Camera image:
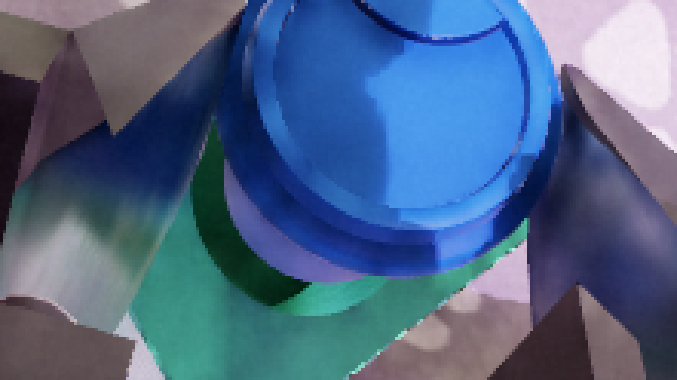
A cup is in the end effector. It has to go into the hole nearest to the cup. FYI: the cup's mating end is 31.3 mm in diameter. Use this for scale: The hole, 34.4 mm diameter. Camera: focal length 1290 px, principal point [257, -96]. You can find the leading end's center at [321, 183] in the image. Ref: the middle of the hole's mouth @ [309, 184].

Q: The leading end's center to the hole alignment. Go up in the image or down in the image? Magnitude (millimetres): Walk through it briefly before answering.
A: Leading end at [321, 183], hole at [309, 184]
Gap along the axis ≈ 4.6 mm
Pushed straight in, it lands at [308, 185]
Its miss has a component of 0.4 px down in the image
Scale that way ≈ 7.39 px/mm
Offset = 0.4 / 7.39 = 0.1 mm
Answer: 0.1 mm up
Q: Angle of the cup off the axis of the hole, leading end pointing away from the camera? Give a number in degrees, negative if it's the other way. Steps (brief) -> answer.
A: Leading end at [321, 183]
30 mm back along its center line: [372, 117]
If it were straight, that would be at [419, 166]
The difference has a component of 34.1 px towards the camera
At about 7.87 px/mm, that's 34.1 / 7.87 = 4.3 mm
Its tail end leans asin(4.3 / 30) = 8° that way, so its leading end points away from the camera
Answer: 8
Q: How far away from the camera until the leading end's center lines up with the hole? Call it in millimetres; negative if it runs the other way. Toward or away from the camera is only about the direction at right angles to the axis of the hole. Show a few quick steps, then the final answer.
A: Leading end at [321, 183], hole at [309, 184]
Gap along the axis ≈ 4.6 mm
Pushed straight in, it lands at [308, 185]
Its miss has a component of 0.5 px towards the camera
Scale that way ≈ 6.69 px/mm
Offset = 0.5 / 6.69 = 0.1 mm
Answer: 0.1
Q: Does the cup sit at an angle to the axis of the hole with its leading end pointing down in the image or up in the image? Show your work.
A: Leading end at [321, 183]
30 mm back along its center line: [372, 117]
If it were straight, that would be at [419, 166]
The difference has a component of 55.6 px up in the image
At about 8.9 px/mm, that's 55.6 / 8.9 = 6.2 mm
Its tail end leans asin(6.2 / 30) = 12° that way, so its leading end points down in the image
Answer: down
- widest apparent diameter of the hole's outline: 253 px
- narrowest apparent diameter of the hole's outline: 229 px
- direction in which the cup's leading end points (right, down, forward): [-0.15, 0.44, 0.88]
